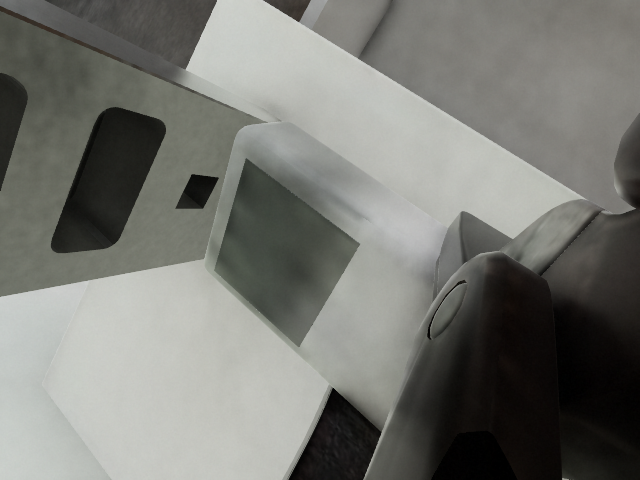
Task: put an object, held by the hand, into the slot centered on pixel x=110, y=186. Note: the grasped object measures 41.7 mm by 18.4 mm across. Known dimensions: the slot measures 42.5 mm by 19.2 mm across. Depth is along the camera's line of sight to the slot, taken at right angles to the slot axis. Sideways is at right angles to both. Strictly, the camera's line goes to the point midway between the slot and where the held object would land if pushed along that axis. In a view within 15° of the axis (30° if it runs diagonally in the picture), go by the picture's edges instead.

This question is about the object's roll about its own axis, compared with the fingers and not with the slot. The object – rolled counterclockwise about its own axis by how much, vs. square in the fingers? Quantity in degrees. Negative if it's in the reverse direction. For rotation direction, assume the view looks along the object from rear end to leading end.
9
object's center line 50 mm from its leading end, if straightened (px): (408,331)
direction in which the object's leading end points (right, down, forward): [-0.76, -0.59, 0.27]
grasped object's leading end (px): (239,195)
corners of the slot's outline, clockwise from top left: (102,102), (170,122), (115,247), (45,255)
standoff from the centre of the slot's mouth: 30 mm
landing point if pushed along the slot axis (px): (160,132)

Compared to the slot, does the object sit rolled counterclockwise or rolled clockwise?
counterclockwise

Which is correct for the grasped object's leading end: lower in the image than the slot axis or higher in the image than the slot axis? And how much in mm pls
higher, 19 mm

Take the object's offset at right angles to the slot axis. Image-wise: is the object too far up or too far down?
Too far up
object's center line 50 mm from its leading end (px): (408,331)
